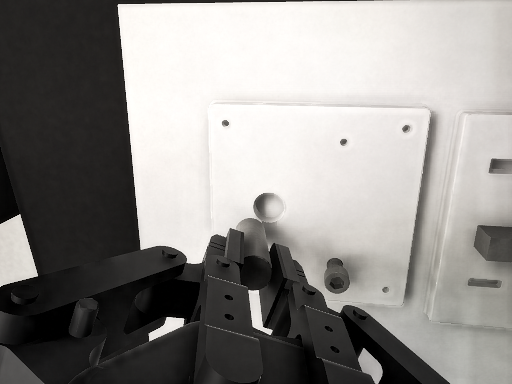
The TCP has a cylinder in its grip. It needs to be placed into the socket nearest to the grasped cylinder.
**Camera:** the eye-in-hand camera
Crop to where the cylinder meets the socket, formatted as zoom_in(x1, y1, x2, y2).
zoom_in(170, 150, 330, 310)
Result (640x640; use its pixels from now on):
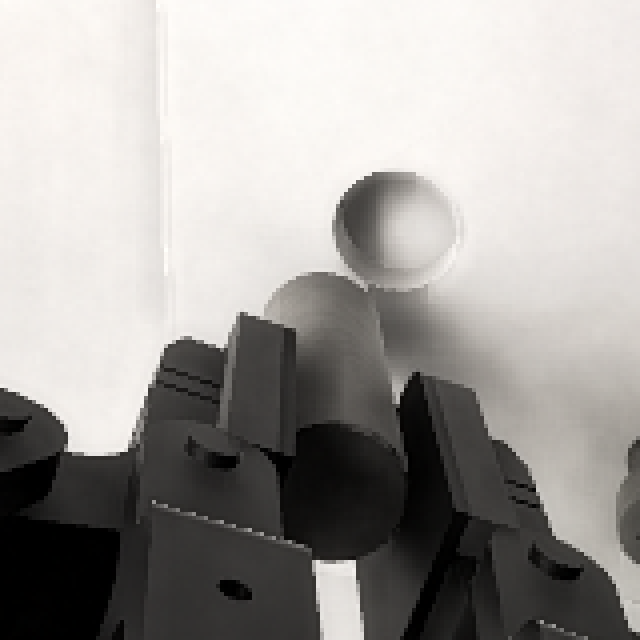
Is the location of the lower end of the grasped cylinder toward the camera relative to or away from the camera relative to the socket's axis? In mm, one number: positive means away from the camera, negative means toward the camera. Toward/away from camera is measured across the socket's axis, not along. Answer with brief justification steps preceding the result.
Leading end at (320, 327), socket at (395, 231)
Gap along the axis ≈ 9.6 mm
Pushed straight in, it lands at (330, 299)
Its miss has a component of 86.5 px away from the camera
Scale that way ≈ 6.67 px/mm
Offset = 86.5 / 6.67 = 13.0 mm
Answer: 13.0
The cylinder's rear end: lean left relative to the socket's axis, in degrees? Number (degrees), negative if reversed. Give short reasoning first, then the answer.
Leading end at (320, 327)
30 mm back along its center line: (327, 419)
If it were straight, that would be at (279, 432)
The difference has a component of 40.7 px right
At about 8.66 px/mm, that's 40.7 / 8.66 = 4.7 mm
Its rear end leans asin(4.7 / 30) = 9° that way, so its leading end points left
Answer: -9
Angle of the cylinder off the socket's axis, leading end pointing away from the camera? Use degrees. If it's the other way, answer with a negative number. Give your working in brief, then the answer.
Leading end at (320, 327)
30 mm back along its center line: (327, 419)
If it were straight, that would be at (279, 432)
The difference has a component of 25.9 px toward the camera
At about 7.67 px/mm, that's 25.9 / 7.67 = 3.4 mm
Its rear end leans asin(3.4 / 30) = 7° that way, so its leading end points away from the camera
Answer: 7
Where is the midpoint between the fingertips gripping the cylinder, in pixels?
(326, 449)
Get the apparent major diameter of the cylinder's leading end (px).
119 px
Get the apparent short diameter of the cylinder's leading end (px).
111 px
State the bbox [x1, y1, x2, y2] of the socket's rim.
[333, 171, 458, 289]
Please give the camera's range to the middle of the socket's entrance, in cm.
21.2 cm
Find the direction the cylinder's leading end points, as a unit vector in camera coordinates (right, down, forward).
[-0.04, -0.25, 0.97]
